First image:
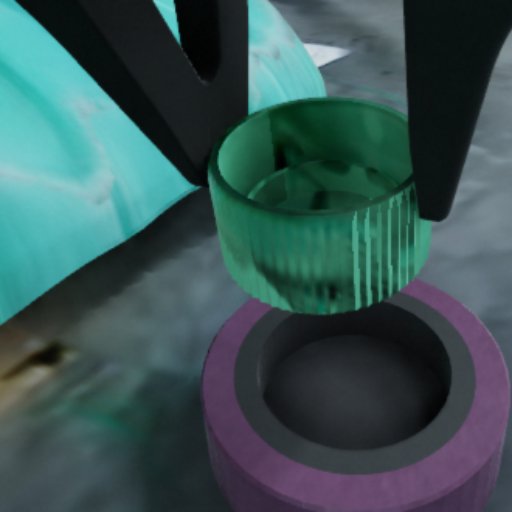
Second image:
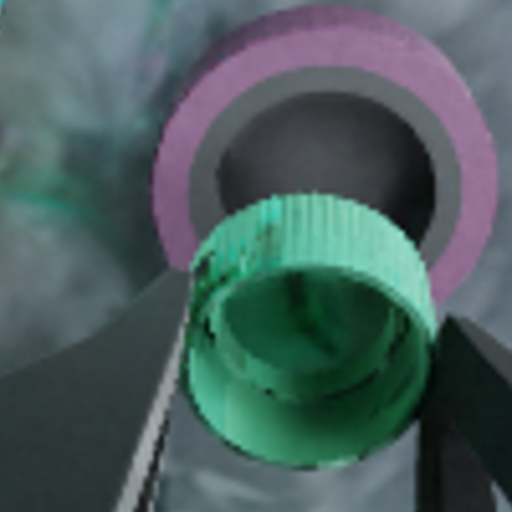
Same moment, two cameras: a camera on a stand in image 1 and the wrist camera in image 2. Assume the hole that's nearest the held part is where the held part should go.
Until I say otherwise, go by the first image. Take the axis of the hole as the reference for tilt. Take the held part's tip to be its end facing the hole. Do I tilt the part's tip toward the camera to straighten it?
Yes.
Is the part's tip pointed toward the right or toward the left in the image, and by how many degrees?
Toward the right, 2°
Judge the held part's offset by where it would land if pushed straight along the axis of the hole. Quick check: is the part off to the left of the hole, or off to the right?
It's off to the left.
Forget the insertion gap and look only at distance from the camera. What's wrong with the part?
Too close to the camera.
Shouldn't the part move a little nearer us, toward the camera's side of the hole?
No
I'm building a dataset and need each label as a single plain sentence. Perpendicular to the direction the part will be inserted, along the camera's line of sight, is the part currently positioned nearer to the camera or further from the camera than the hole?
It is positioned nearer to the camera.
